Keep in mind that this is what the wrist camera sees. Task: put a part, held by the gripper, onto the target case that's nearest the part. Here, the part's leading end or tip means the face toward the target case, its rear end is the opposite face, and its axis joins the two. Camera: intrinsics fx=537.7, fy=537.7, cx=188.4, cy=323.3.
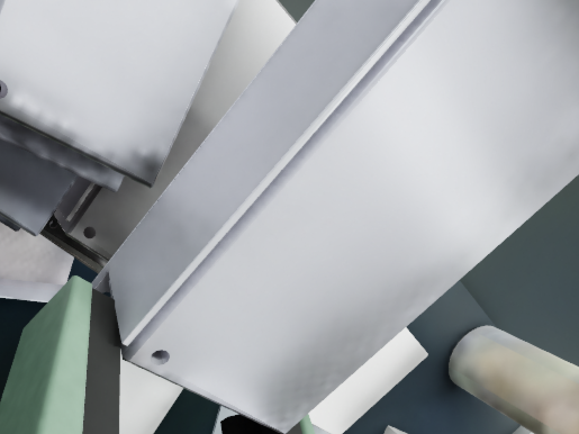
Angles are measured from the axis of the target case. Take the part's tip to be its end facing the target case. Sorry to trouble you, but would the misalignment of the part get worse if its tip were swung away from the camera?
Yes
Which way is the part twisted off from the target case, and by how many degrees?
Counterclockwise, 2°
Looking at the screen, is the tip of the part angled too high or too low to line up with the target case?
Too high
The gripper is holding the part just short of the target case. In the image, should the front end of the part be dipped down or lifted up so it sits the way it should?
down
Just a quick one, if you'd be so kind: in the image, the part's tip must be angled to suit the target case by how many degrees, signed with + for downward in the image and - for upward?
+14°
